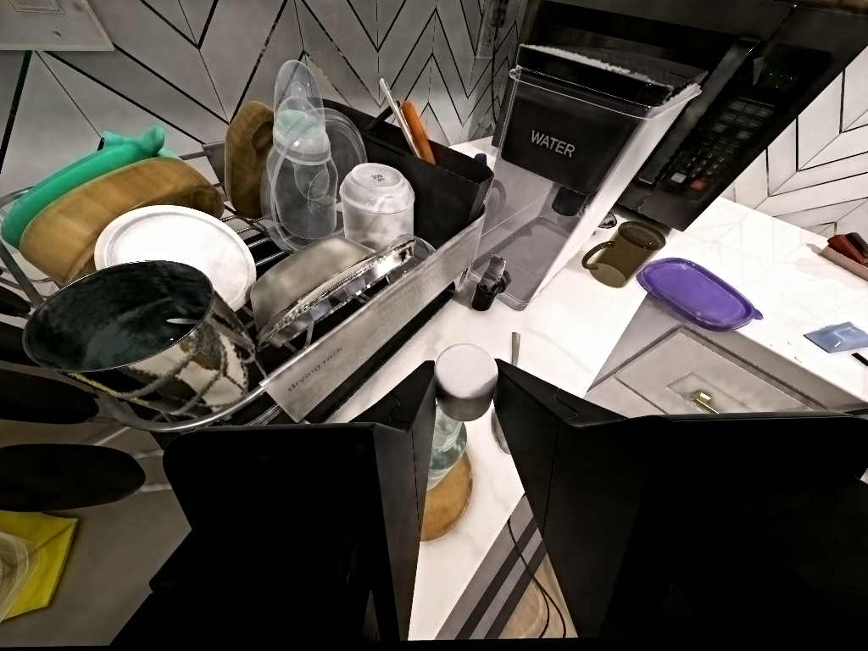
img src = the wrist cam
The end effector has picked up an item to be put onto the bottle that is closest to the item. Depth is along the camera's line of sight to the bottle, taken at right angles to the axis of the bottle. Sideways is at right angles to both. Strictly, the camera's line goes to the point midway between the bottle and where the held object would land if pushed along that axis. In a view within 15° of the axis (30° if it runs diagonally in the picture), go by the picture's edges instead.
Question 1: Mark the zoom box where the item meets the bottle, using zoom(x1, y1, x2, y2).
zoom(390, 360, 520, 490)
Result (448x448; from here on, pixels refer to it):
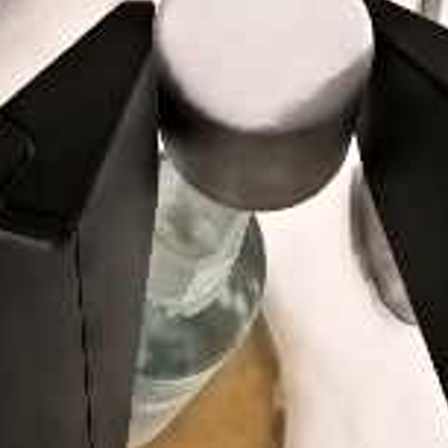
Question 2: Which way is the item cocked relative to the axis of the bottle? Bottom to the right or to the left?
right
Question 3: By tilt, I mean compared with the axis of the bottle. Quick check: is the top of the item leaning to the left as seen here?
Yes.
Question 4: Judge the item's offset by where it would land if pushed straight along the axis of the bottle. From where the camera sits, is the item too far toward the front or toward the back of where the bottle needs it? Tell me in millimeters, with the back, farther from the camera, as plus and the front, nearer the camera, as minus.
+1.0 mm
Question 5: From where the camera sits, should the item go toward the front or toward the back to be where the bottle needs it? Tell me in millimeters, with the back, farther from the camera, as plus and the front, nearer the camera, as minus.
-1.0 mm
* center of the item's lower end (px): (254, 116)
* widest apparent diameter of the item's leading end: 195 px
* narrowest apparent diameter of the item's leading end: 179 px
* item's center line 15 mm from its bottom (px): (260, 56)
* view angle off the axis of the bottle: 20°
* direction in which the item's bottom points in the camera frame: [0.05, 0.63, 0.77]
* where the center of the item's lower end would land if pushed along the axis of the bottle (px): (204, 208)
